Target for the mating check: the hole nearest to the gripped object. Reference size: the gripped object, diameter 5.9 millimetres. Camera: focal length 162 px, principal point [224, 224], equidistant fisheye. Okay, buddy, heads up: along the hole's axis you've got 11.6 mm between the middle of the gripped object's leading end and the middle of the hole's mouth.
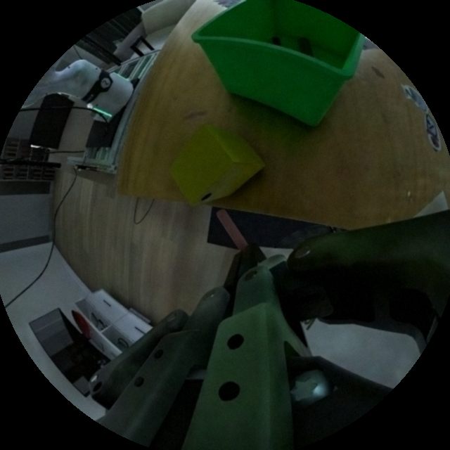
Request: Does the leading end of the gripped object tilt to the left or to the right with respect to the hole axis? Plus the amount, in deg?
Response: 0.4° right
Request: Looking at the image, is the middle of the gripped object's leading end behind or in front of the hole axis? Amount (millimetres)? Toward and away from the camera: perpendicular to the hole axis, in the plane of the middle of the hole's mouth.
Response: Can't tell exactly from this view: probably between 4.0 mm in front and 6.0 mm behind. A closer look or another angle would help.
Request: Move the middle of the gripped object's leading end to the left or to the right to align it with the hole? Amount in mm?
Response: 2.0 mm left
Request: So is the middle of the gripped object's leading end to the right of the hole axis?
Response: Yes
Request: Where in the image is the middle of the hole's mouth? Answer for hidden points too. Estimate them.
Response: [206, 196]
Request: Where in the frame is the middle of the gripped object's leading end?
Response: [219, 210]
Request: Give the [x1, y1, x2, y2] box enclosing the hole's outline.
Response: [201, 193, 211, 200]
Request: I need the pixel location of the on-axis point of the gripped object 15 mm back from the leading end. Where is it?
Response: [233, 231]
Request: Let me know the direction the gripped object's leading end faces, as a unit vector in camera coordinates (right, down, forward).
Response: [-0.55, -0.83, 0.07]
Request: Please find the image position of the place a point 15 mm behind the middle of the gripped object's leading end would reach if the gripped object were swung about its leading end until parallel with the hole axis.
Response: [233, 231]
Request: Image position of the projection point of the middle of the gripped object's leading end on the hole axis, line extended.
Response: [216, 212]
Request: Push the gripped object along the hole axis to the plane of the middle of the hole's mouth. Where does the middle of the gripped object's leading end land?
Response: [209, 195]
